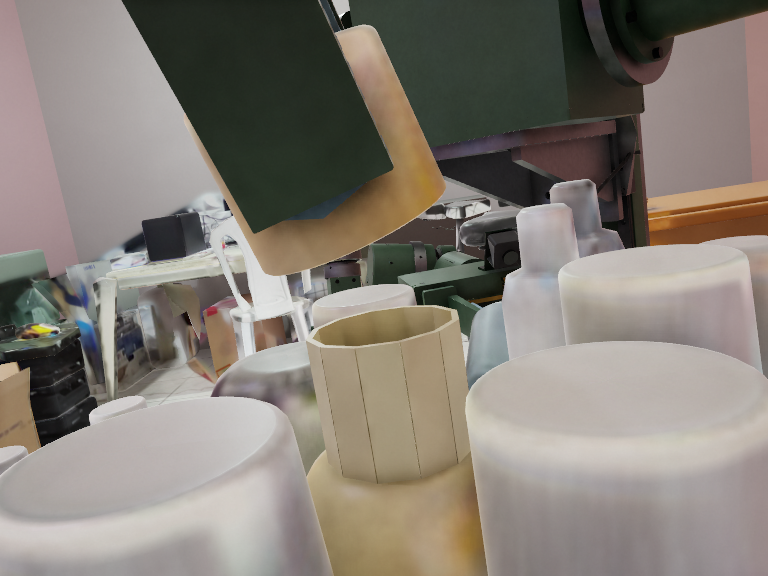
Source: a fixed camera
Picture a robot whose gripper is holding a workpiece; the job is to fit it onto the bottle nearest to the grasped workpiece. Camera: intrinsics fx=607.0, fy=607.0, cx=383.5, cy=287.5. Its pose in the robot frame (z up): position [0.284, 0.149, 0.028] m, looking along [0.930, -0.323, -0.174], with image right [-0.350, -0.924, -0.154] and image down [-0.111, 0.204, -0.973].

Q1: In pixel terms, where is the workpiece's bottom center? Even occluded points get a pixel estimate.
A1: (354, 227)
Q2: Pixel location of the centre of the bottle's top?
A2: (383, 324)
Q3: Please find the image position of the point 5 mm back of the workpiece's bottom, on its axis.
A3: (343, 204)
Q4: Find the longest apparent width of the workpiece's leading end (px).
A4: 201 px
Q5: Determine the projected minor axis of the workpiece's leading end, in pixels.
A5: 39 px
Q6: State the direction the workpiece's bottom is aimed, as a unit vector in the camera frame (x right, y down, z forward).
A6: [0.41, 0.86, 0.30]
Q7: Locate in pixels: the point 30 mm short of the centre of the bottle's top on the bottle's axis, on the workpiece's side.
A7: (361, 187)
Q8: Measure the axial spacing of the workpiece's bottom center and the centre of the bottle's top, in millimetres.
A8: 22.4 mm
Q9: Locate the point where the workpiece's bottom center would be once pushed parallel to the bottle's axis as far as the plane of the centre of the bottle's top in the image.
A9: (372, 336)
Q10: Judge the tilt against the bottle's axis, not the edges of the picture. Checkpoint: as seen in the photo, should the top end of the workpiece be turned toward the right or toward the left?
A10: right
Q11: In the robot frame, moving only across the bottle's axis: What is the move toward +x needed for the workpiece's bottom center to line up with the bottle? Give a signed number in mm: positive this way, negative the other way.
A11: 7.3
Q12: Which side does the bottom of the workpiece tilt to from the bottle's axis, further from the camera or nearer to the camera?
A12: Further
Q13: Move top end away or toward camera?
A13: away
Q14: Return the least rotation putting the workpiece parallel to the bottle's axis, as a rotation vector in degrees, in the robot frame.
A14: [18, 2, 0]
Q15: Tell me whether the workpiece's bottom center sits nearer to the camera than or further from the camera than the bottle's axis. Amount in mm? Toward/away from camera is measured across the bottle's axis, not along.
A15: Nearer, 8.5 mm
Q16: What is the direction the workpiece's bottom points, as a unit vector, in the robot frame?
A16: [0.04, -0.30, -0.95]
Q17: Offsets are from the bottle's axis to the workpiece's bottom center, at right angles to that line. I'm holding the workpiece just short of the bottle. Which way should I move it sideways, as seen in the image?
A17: Right.
